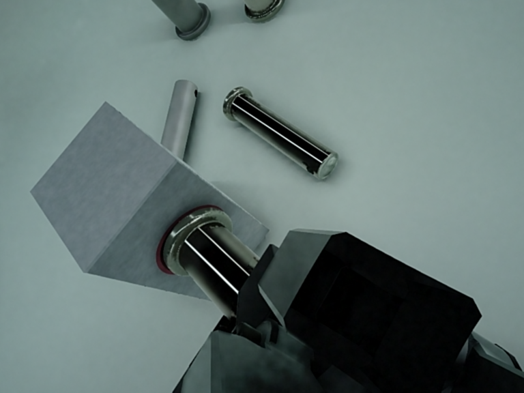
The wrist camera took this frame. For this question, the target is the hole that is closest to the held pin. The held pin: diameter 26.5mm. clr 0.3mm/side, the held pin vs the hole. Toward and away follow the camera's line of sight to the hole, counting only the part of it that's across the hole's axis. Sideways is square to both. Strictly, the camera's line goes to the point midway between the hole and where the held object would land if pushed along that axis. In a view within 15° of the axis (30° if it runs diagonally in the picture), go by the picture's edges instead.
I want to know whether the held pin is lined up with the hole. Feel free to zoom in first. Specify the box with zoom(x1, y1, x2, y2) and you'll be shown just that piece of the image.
zoom(110, 170, 290, 350)
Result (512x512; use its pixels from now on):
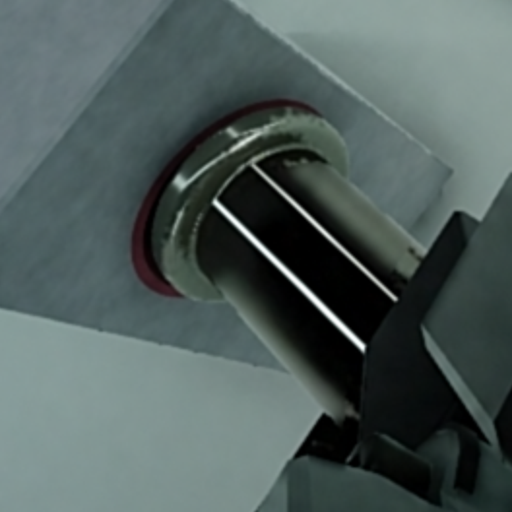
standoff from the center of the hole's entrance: 3.3 mm
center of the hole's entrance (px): (238, 201)
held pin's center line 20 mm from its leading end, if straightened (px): (350, 298)
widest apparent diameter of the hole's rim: 218 px
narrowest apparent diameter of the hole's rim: 125 px
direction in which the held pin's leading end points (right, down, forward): [-0.66, -0.49, 0.58]
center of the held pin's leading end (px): (246, 196)

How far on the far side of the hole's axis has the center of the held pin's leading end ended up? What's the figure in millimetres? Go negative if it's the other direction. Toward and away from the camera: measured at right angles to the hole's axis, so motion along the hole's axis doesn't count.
-4.1
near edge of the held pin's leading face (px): (194, 144)

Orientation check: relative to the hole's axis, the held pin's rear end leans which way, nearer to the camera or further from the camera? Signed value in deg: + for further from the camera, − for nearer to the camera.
-3

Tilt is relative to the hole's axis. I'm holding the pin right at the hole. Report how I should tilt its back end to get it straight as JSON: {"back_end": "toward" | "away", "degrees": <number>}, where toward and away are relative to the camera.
{"back_end": "away", "degrees": 3}
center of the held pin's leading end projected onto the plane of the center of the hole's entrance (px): (231, 181)
